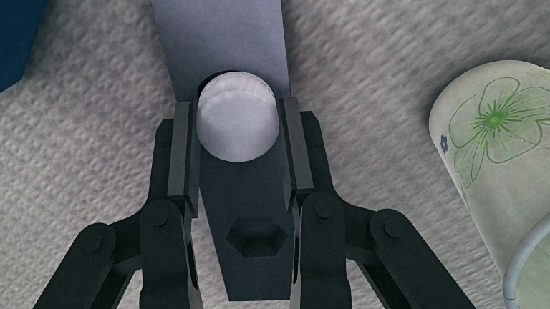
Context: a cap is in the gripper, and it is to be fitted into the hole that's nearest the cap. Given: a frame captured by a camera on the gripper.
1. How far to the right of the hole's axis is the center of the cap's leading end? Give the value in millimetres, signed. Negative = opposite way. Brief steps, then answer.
Leading end at (237, 107), hole at (232, 106)
Gap along the axis ≈ 1.7 mm
Pushed straight in, it lands at (237, 105)
Its miss has a component of 4.9 px to the right
Scale that way ≈ 2.38 px/mm
Offset = 4.9 / 2.38 = 2.1 mm
Answer: 2.1
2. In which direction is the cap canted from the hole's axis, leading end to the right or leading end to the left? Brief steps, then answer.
Leading end at (237, 107)
10 mm back along its center line: (237, 118)
If it were straight, that would be at (235, 119)
The difference has a component of 2.3 px to the right
At about 2.56 px/mm, that's 2.3 / 2.56 = 0.9 mm
Its back end leans asin(0.9 / 10) = 5° that way, so its leading end points to the left
Answer: Left
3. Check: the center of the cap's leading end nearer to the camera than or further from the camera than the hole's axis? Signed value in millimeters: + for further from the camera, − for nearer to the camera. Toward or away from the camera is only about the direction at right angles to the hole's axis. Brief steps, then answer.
Leading end at (237, 107), hole at (232, 106)
Gap along the axis ≈ 1.7 mm
Pushed straight in, it lands at (237, 105)
Its miss has a component of 2.3 px nearer to the camera
Scale that way ≈ 2.1 px/mm
Offset = 2.3 / 2.1 = 1.1 mm
Answer: -1.1
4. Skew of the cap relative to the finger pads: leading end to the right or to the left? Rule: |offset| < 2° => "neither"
neither
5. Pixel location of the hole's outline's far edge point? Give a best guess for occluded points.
(226, 138)
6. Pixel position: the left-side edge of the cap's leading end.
(198, 101)
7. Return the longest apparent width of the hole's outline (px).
78
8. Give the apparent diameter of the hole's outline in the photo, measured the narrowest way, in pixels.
68
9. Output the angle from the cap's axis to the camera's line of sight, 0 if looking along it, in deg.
28
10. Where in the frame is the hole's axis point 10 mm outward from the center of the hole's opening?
(229, 118)
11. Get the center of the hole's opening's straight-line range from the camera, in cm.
15.0 cm
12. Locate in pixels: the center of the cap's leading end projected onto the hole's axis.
(231, 108)
